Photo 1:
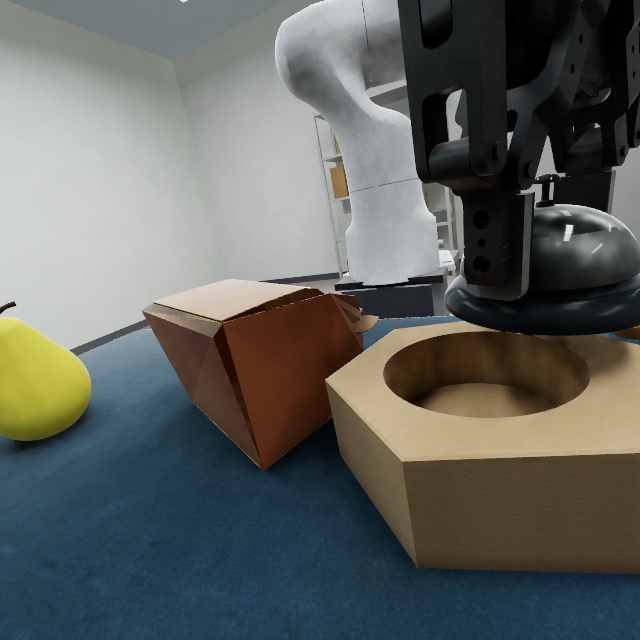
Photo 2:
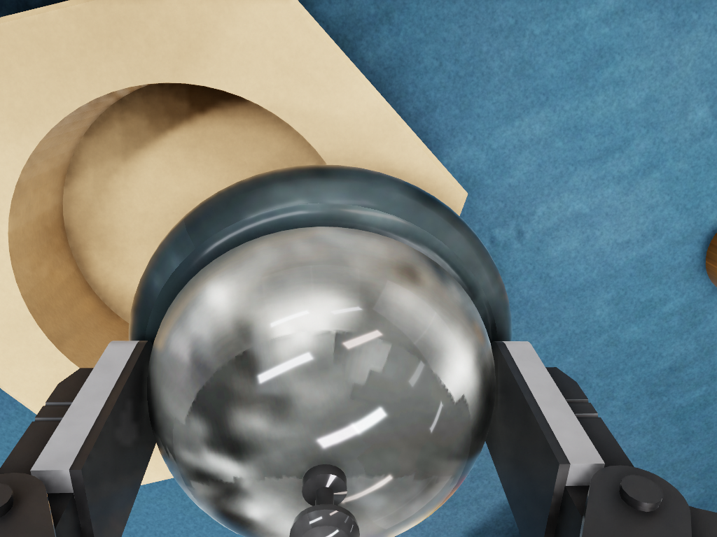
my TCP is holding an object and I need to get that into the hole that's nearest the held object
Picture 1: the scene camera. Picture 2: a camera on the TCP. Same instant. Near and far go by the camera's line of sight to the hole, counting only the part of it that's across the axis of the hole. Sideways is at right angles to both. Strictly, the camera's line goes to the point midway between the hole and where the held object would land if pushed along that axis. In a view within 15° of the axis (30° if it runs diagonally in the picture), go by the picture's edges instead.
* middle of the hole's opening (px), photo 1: (475, 364)
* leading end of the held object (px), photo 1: (538, 299)
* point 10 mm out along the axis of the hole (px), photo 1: (473, 344)
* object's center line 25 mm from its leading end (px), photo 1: (542, 244)
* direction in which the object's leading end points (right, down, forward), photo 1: [0.15, 0.93, 0.34]
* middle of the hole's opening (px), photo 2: (186, 260)
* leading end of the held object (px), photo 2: (324, 345)
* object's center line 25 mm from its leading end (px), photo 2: (324, 417)
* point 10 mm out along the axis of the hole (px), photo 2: (177, 275)
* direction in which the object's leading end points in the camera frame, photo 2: [-0.06, -0.41, 0.91]
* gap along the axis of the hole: 22 mm
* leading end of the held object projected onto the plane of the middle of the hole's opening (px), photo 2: (323, 305)
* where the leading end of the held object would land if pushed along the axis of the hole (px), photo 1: (539, 344)

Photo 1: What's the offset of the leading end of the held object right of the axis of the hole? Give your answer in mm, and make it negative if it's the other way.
27

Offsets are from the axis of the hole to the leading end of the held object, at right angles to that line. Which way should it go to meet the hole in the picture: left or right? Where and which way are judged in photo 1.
Left

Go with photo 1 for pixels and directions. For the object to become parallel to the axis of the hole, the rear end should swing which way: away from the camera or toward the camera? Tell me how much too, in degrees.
2° away

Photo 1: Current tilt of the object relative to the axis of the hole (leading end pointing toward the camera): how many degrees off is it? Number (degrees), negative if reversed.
-2

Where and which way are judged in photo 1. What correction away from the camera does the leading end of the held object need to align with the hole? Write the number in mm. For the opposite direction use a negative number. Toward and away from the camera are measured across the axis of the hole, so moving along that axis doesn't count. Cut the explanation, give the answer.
-24

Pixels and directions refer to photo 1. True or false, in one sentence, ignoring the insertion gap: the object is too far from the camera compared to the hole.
True, it is too far from the camera.

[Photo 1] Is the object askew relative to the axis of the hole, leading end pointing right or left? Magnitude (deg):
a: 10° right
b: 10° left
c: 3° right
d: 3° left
d
